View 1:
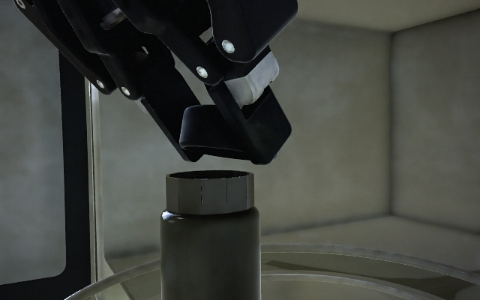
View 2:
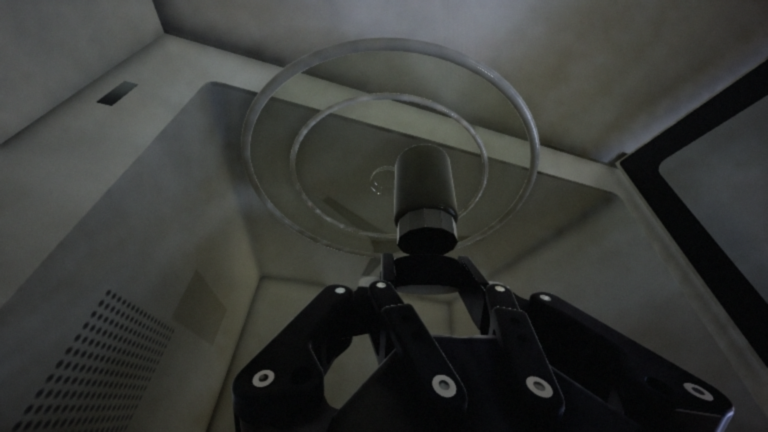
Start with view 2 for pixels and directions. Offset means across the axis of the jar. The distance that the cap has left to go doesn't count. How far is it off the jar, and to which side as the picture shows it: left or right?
2.1 mm to the left
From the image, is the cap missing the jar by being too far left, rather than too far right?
Yes
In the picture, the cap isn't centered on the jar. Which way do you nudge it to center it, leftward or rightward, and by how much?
Rightward, 2.1 mm
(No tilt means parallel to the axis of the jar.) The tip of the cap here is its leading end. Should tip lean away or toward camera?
away
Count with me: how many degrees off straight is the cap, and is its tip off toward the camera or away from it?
12 degrees, toward the camera.
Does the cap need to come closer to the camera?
Yes.
